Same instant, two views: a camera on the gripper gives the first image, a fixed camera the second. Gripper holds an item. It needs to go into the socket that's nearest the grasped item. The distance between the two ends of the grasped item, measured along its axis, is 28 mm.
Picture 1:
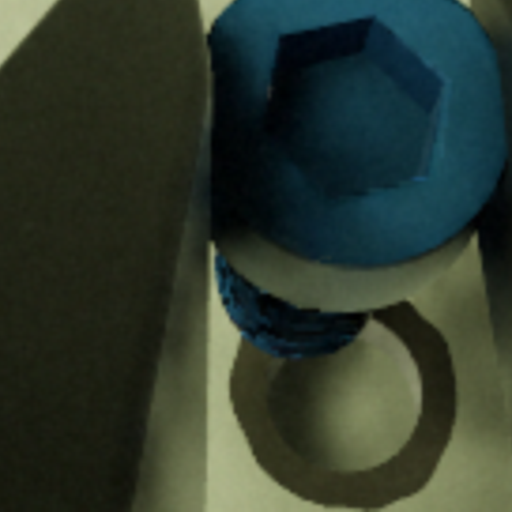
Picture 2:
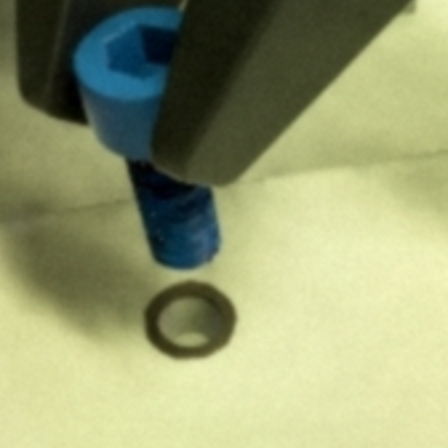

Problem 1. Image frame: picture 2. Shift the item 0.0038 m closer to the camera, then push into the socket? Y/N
No. That move goes the wrong way. Tilt the item's top 6° right, pivoting on its leading end. Shift the item 0.0038 m farther from the camera. Then guide it straight in.
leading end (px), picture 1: (297, 274)
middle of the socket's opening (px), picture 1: (343, 390)
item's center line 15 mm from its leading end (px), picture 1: (323, 193)
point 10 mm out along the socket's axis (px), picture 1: (346, 365)
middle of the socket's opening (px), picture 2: (190, 319)
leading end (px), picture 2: (185, 244)
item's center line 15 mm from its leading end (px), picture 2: (164, 152)
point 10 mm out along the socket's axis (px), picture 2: (187, 274)
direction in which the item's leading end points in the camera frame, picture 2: [0.12, 0.58, 0.80]
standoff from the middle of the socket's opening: 0.0206 m
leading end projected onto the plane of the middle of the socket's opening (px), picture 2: (191, 343)
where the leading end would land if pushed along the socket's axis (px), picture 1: (297, 337)
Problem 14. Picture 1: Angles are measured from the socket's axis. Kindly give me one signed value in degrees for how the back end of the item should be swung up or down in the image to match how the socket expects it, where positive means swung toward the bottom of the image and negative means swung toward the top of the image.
+4°
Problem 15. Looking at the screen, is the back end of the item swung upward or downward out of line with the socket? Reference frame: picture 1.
upward
